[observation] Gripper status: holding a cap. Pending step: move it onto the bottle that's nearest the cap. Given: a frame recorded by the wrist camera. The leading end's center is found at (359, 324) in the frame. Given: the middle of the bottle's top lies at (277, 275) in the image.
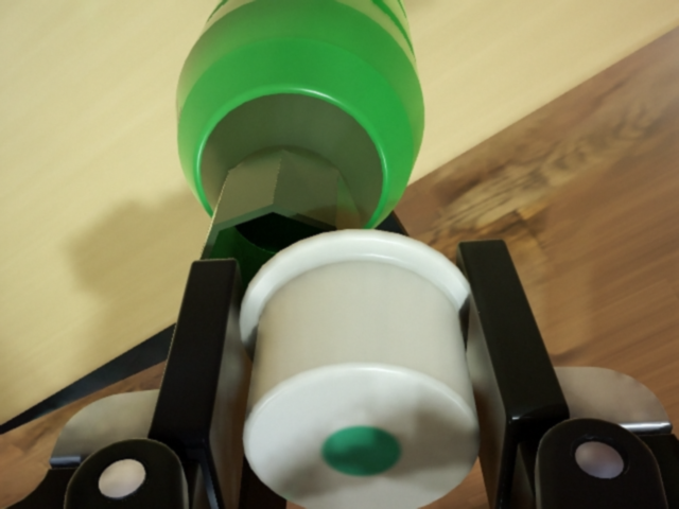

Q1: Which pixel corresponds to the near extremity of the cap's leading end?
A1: (372, 226)

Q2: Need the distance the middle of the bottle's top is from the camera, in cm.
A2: 12.5 cm

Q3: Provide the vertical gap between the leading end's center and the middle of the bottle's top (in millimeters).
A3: 18 mm

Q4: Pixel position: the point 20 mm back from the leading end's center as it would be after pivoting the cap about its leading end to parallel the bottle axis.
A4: (358, 426)

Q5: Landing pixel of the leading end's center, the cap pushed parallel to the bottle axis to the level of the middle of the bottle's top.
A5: (359, 255)

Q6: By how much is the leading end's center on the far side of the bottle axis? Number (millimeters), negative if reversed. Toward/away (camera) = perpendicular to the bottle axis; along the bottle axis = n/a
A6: -6

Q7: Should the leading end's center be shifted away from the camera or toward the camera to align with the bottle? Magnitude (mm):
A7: away, 6 mm

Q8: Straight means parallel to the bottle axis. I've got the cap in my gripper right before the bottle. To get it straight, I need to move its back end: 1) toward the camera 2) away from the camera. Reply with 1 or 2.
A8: 1
